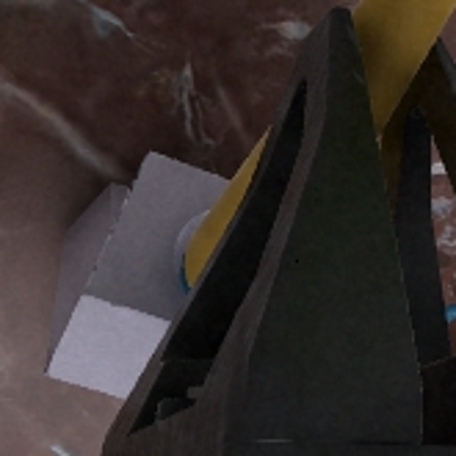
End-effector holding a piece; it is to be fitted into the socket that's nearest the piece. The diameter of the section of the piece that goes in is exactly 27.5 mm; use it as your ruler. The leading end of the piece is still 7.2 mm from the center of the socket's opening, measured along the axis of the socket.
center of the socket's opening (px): (228, 257)
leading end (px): (231, 277)
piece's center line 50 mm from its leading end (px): (311, 154)
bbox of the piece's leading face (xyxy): [179, 230, 280, 328]
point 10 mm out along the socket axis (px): (240, 239)
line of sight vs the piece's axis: 35°
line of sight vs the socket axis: 31°
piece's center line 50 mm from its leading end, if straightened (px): (305, 172)
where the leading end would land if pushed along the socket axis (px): (222, 289)
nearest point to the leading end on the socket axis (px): (236, 244)

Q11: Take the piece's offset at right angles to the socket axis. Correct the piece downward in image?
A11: No

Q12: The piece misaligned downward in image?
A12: Yes

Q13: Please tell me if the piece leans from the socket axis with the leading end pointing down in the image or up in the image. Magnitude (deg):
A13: down, 6°

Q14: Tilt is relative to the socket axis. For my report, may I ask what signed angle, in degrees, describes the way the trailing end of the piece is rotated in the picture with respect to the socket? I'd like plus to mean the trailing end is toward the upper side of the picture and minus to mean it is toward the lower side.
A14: +6°

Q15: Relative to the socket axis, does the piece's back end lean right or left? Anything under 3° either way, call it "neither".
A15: neither
